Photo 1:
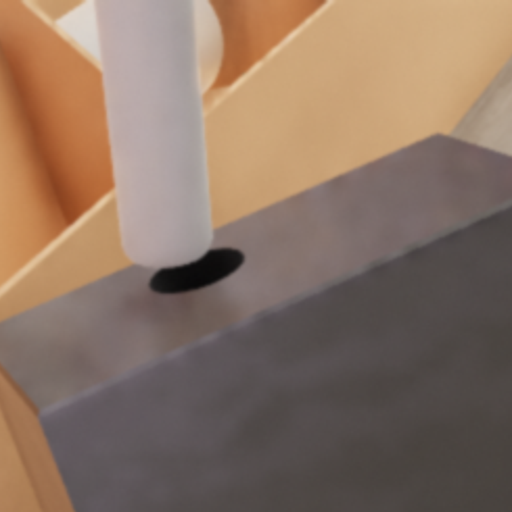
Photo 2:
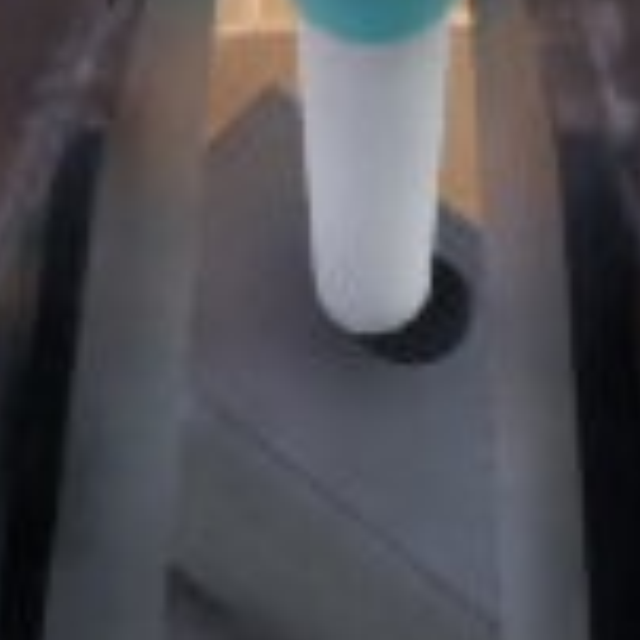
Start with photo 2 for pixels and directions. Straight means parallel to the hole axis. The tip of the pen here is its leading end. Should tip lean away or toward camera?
toward

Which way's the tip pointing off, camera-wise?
Away from the camera.

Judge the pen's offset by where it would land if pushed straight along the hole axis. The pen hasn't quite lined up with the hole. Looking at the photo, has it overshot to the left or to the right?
It has overshot to the left.

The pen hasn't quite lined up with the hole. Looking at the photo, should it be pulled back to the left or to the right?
It should be pulled back to the right.
